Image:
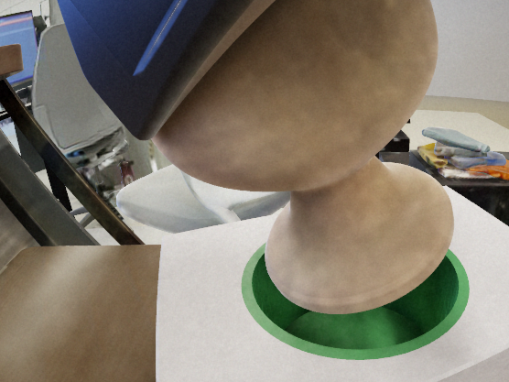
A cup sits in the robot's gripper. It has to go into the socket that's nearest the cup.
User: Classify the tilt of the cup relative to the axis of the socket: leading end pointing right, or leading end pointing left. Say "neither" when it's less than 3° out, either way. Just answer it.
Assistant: Right

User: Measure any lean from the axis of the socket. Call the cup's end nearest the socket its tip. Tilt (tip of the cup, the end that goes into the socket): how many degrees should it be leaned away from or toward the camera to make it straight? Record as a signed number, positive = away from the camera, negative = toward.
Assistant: -12.6°

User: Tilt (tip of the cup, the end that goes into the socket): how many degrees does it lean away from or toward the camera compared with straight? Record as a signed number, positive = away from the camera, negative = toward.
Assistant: 12.6°

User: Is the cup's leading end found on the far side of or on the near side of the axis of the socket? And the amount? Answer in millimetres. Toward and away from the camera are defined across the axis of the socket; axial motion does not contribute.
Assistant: Near side, 0.1 mm
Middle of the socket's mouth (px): (355, 270)
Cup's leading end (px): (357, 233)
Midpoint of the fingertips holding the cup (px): (228, 31)
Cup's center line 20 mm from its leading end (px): (325, 155)
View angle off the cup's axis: 49.7°
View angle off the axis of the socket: 53.9°
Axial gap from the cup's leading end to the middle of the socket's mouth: 9.9 mm
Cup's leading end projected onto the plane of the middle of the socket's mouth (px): (357, 271)
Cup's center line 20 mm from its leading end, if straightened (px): (360, 142)
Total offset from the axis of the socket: 0.4 mm
